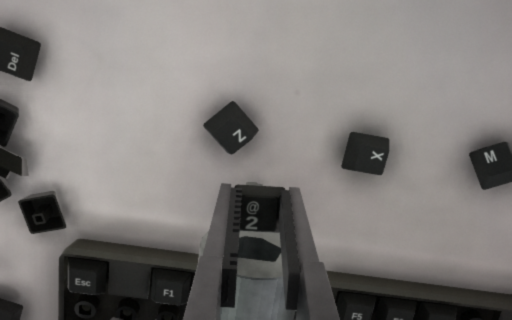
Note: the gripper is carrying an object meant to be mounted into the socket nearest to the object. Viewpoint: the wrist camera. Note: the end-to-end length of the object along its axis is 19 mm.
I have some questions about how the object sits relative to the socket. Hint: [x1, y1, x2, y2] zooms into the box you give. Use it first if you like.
[190, 160, 330, 300]
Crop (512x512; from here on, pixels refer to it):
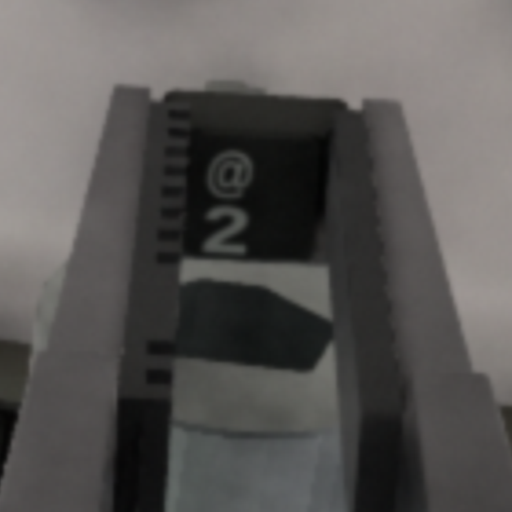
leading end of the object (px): x=245, y=268
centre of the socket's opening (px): x=231, y=321
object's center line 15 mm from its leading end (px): x=254, y=132
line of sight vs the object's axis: 61°
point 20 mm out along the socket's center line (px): x=258, y=148
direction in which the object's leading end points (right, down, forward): [-0.06, 0.93, 0.37]
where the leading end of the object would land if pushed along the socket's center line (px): x=234, y=338
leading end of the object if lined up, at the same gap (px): x=242, y=252
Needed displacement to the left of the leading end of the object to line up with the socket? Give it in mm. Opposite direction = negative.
0.5
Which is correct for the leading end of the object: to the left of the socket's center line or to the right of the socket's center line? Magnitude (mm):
right, 0.5 mm
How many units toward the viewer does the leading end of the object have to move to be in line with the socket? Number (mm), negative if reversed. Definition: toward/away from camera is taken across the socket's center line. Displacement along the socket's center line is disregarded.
-3.2
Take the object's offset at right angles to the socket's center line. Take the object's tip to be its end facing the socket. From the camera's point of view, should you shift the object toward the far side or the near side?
The far side
